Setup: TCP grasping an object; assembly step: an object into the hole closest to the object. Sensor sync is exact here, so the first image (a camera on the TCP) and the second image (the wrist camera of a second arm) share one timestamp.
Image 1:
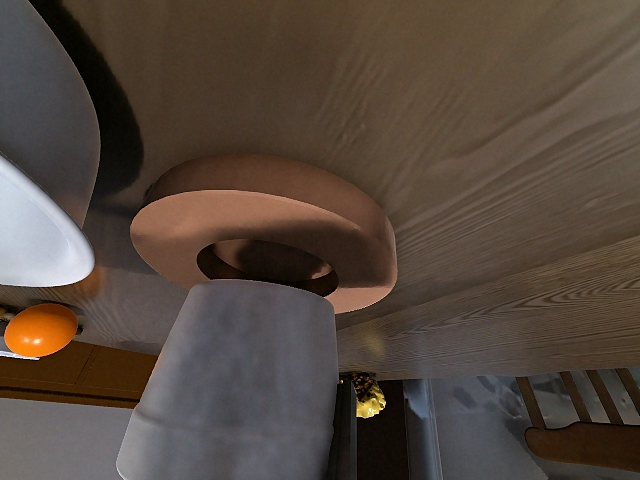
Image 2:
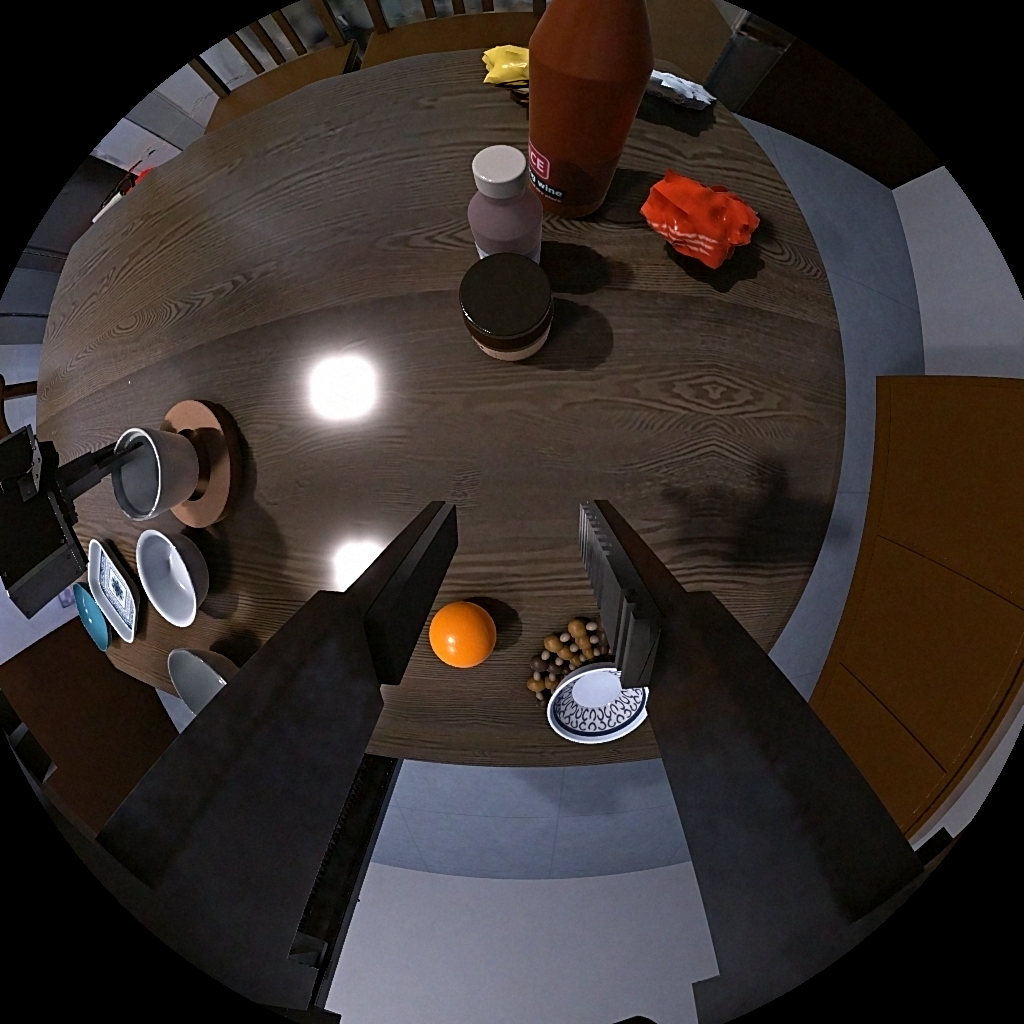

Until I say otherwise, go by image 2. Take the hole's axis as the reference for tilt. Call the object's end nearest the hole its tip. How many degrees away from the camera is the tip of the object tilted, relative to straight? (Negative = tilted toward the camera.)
7.6°

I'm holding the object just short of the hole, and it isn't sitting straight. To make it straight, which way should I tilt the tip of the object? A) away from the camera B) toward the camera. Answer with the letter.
B

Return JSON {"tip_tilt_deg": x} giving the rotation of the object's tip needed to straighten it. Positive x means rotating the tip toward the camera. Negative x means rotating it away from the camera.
{"tip_tilt_deg": 7.6}

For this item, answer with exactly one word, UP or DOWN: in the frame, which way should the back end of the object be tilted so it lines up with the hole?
DOWN

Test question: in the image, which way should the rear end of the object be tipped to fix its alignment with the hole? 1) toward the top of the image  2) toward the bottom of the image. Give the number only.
2

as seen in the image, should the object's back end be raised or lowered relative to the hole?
it should be lowered.

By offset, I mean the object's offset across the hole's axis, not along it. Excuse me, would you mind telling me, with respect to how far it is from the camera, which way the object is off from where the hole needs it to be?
Too far from the camera

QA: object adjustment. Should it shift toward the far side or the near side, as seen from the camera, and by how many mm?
Near side, 4 mm
